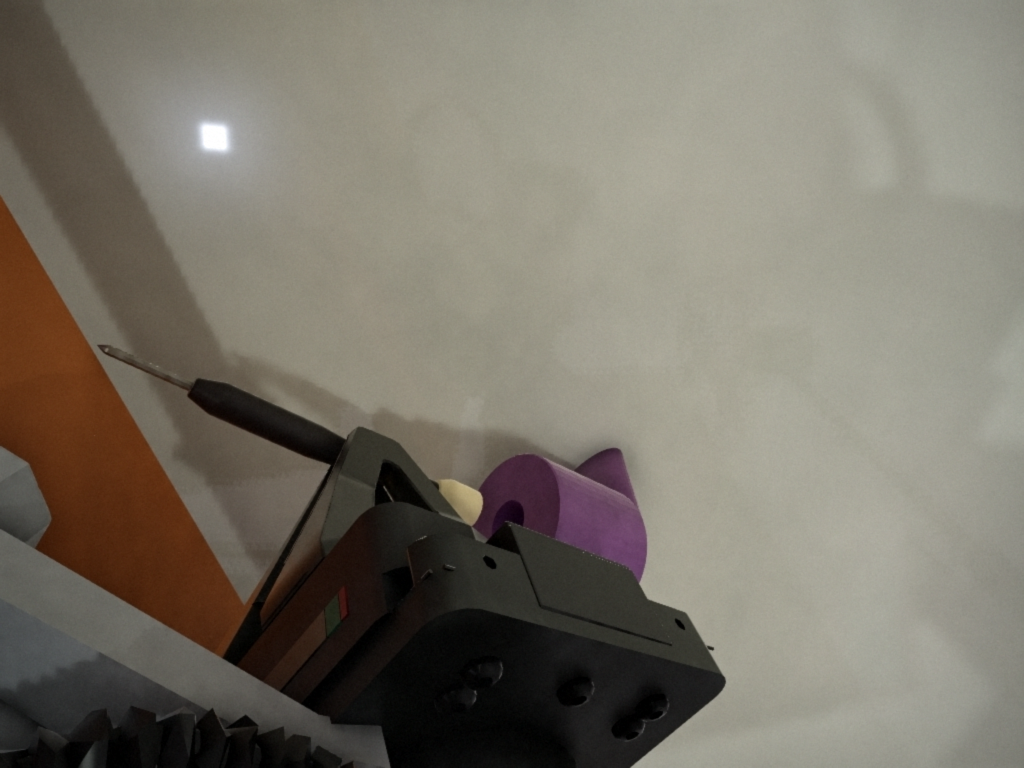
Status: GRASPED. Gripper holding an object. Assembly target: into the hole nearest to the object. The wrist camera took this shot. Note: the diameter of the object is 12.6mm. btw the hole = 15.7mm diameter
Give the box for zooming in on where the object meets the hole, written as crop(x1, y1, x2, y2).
crop(420, 450, 550, 580)
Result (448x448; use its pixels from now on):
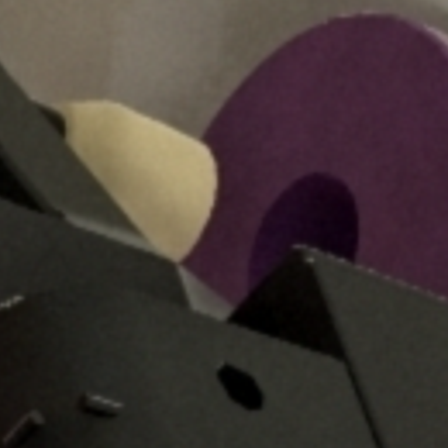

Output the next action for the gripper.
Swing the object's tail end 3 degrees toward the bottom of the picture and 3 degrees toward the viewer, pivoting on its leading end. Then push it straight in.
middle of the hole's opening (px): [302, 253]
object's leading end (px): [182, 212]
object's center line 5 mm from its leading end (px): [139, 192]
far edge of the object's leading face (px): [149, 200]
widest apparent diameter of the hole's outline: 170 px
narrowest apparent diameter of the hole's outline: 101 px
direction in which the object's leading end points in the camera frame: [0.76, 0.44, 0.48]
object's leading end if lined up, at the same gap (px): [182, 208]
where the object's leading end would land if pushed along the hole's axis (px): [301, 256]
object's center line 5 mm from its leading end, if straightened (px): [139, 196]
